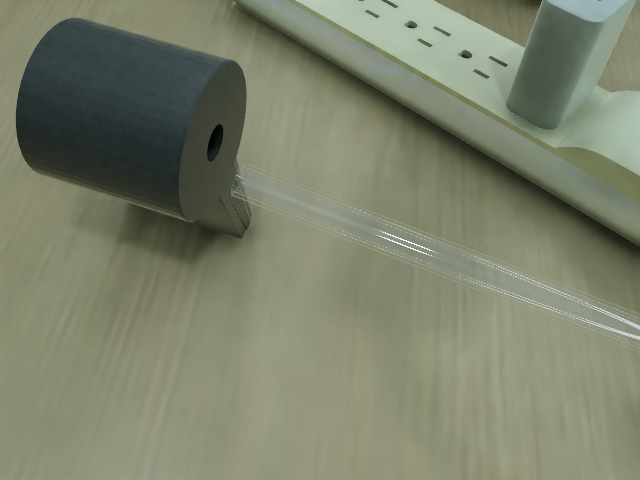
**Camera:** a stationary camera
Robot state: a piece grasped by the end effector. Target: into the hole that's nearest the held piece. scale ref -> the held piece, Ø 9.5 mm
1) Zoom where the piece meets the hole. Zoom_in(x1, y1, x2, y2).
zoom_in(120, 70, 340, 290)
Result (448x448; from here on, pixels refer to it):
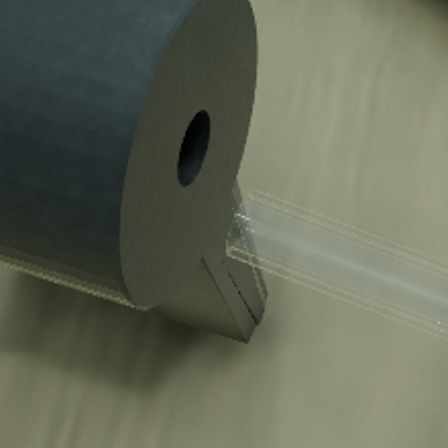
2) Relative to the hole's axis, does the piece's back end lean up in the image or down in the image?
down
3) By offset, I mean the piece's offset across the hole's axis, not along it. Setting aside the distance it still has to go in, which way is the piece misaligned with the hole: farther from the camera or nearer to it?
Nearer
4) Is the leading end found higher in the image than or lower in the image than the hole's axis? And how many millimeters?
lower, 8 mm
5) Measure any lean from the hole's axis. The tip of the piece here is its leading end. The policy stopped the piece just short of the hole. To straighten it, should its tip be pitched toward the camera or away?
Its tip should be pitched away from the camera.
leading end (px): (239, 221)
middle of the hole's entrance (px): (194, 148)
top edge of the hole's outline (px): (205, 110)
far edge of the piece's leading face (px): (245, 222)
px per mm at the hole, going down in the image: 7.4
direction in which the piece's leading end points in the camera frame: [-0.93, -0.36, 0.04]
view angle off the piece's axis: 79 deg
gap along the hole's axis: 10 mm
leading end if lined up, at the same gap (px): (264, 169)
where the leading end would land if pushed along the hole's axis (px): (167, 200)
